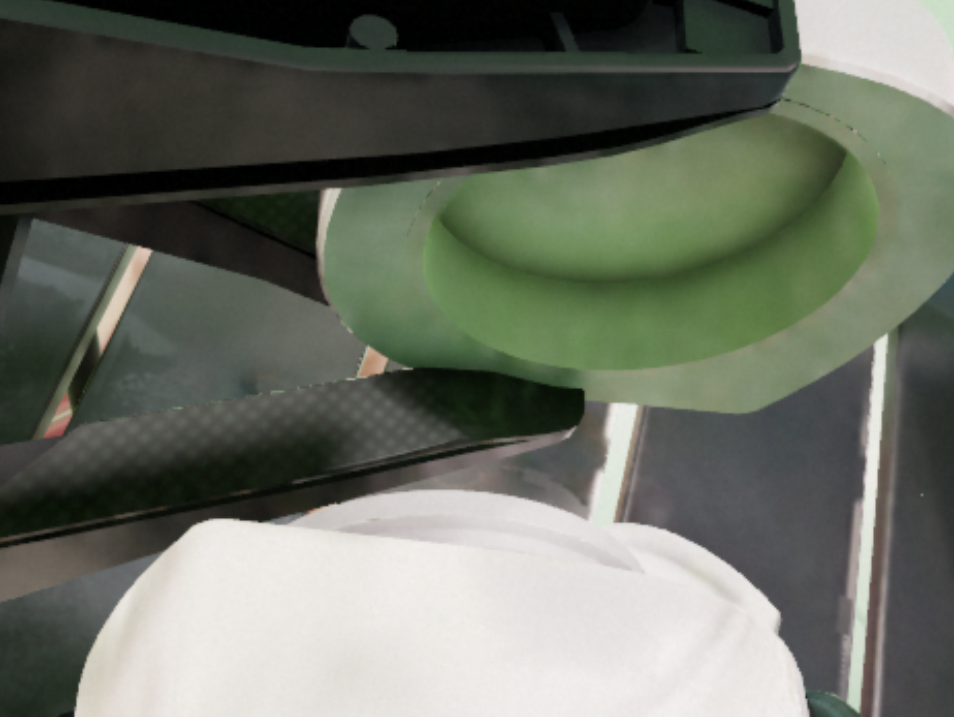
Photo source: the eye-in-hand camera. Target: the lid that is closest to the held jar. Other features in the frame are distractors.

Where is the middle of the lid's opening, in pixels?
[647, 259]
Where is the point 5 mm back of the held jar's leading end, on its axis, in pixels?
[438, 672]
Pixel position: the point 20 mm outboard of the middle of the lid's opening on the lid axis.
[678, 474]
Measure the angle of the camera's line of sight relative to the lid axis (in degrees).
56°
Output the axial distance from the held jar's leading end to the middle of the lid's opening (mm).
25 mm
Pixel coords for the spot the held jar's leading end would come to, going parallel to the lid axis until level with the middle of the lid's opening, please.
[429, 355]
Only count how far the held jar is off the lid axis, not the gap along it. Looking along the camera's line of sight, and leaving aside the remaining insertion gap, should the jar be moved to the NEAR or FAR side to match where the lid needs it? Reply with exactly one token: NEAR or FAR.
NEAR
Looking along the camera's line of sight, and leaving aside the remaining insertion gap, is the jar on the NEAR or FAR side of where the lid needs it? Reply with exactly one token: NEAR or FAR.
FAR
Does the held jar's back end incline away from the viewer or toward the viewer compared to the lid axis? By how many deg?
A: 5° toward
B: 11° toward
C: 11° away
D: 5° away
B
